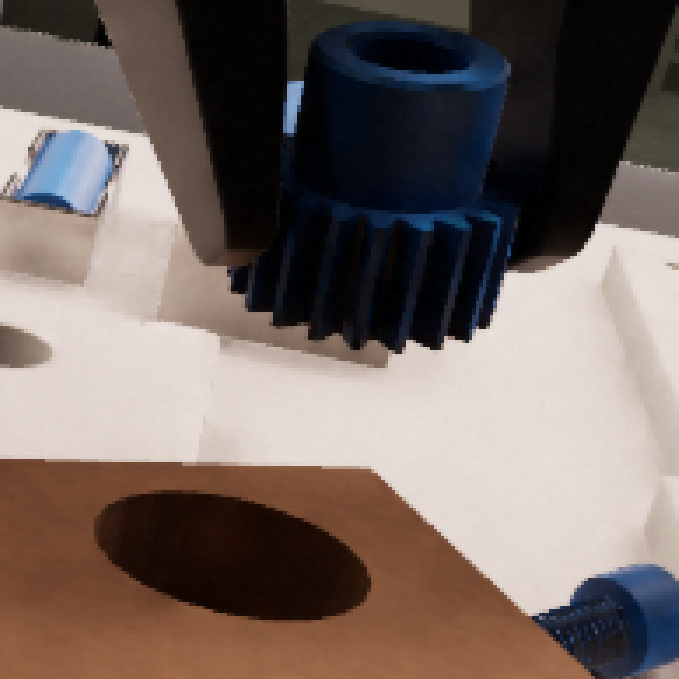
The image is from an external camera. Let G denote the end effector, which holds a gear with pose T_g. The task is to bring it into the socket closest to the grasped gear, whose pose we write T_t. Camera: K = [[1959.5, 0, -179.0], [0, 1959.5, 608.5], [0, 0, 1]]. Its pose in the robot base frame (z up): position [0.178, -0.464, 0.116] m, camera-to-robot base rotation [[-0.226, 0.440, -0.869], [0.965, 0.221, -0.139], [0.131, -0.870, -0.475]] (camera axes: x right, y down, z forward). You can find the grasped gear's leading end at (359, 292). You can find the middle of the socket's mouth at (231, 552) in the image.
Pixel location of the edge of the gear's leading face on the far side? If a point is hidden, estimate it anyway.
(370, 241)

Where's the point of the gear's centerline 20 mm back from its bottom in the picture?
(410, 57)

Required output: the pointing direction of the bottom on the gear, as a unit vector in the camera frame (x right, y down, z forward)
[-0.04, 0.82, 0.57]

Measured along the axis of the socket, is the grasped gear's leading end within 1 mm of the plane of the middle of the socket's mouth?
No

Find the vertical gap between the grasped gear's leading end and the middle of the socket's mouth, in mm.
23.9 mm

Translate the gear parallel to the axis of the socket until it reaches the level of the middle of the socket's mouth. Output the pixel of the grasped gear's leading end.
(289, 544)

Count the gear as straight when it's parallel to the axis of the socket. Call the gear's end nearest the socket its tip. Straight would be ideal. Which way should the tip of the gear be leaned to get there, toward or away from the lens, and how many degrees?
Toward the lens, 8°

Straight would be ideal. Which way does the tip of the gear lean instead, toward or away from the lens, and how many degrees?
Away from the lens, 8°

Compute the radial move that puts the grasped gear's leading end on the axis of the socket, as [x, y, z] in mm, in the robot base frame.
[4.3, -5.1, 0.0]

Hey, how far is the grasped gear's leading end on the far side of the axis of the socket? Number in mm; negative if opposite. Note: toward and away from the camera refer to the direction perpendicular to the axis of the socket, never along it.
+4.7

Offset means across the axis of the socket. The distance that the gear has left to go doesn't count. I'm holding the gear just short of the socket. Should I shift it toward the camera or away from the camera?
I should shift it toward the camera.

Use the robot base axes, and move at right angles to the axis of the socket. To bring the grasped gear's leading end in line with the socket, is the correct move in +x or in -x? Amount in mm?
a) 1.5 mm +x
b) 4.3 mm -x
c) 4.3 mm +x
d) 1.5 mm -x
c

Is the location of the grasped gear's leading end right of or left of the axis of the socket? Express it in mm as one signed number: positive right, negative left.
+4.7

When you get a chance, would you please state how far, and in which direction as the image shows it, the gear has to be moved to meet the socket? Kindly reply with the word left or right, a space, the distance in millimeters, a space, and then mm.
left 4.7 mm

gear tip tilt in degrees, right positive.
3

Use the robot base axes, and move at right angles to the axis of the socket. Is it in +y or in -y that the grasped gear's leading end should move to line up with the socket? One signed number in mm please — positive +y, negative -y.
-5.1

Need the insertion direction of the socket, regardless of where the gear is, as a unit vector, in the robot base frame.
[0.00, 0.00, -1.00]

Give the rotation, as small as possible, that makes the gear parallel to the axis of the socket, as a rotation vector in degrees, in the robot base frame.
[-4, -7, 0]
